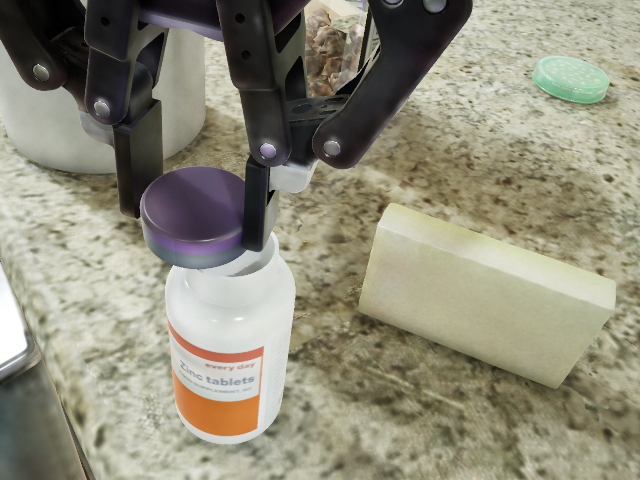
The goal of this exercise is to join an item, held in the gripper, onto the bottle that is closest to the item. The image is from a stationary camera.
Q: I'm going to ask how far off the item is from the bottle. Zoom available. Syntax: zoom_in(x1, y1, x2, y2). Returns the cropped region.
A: zoom_in(60, 100, 320, 360)
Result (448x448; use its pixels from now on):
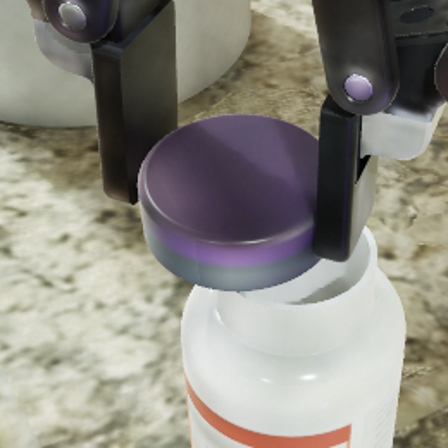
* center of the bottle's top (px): (296,250)
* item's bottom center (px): (242,221)
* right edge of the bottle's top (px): (378,250)
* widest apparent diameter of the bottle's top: 164 px
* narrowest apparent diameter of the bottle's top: 112 px
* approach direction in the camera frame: [-0.11, 0.73, 0.68]
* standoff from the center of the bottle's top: 5 mm
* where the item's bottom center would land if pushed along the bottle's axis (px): (242,238)
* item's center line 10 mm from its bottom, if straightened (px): (241,185)
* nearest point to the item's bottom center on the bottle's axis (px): (296,234)
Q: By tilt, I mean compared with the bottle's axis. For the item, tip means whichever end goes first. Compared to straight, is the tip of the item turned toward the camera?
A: No
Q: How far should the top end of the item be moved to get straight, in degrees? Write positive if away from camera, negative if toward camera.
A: +2°
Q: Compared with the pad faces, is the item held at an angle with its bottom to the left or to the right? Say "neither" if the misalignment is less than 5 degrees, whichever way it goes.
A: neither
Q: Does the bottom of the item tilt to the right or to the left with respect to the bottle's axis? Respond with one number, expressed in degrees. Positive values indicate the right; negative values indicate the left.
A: 1
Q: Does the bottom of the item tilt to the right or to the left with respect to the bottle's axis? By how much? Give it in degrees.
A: 1 degree right
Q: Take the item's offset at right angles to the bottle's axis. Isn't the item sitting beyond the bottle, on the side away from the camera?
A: Yes
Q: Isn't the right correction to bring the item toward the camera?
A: Yes
